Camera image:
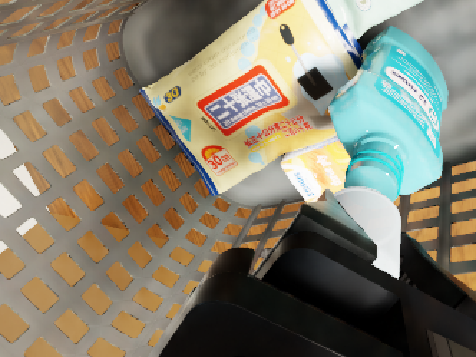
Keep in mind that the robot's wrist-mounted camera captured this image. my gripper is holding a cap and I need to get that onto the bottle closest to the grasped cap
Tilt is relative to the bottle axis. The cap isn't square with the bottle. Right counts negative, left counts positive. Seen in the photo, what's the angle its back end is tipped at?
-8°

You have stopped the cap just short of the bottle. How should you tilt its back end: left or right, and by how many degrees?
Left, 8°

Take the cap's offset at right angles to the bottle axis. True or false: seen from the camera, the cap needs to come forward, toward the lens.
False

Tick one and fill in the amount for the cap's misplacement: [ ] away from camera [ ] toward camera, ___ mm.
Toward camera, 5.7 mm
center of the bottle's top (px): [369, 189]
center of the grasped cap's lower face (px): [360, 214]
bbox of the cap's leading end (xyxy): [325, 186, 395, 239]
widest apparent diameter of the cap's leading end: 70 px
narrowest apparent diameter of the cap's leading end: 53 px
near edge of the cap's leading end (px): [368, 187]
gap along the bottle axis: 0.0238 m
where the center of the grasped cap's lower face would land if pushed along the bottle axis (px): [371, 180]
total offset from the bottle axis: 0.0057 m
